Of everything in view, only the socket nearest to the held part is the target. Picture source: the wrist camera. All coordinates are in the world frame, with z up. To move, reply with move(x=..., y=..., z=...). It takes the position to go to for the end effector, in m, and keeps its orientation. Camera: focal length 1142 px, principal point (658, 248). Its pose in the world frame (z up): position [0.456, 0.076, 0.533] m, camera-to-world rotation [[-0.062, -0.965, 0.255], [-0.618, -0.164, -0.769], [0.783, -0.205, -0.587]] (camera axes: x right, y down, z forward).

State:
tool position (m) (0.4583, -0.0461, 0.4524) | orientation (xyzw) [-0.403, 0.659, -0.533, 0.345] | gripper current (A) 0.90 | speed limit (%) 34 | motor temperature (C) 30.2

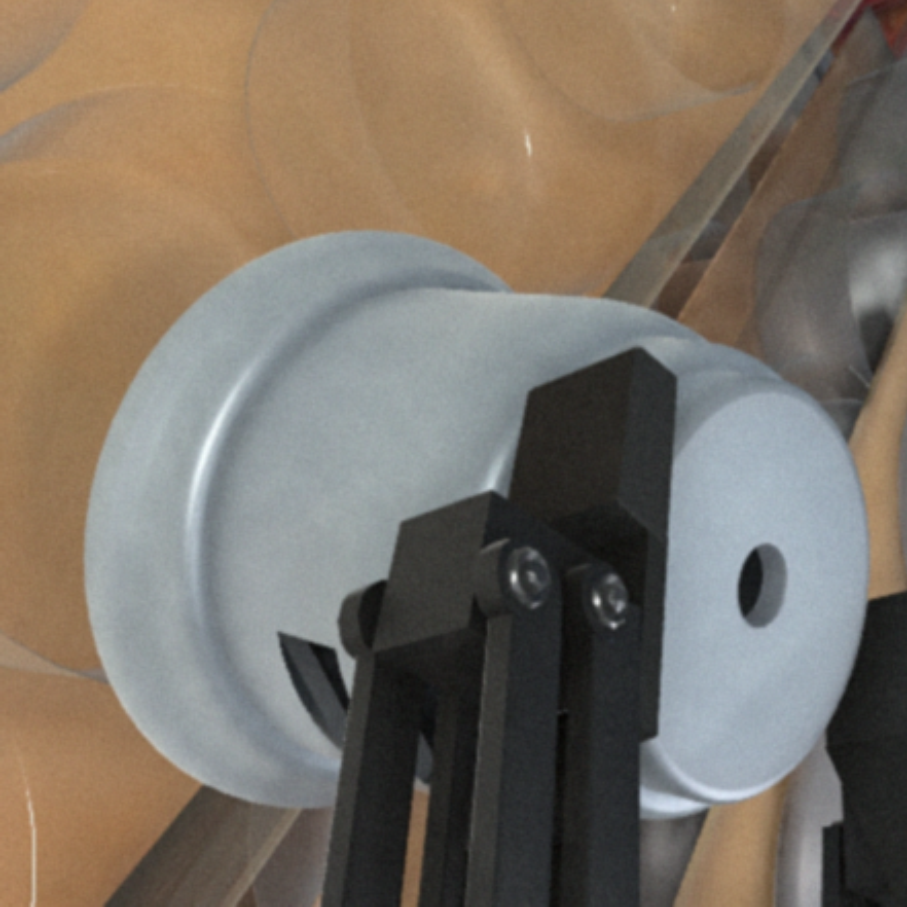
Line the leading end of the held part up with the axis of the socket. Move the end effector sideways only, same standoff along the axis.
move(x=0.4819, y=-0.0291, z=0.4524)

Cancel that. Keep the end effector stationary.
move(x=0.4583, y=-0.0461, z=0.4524)
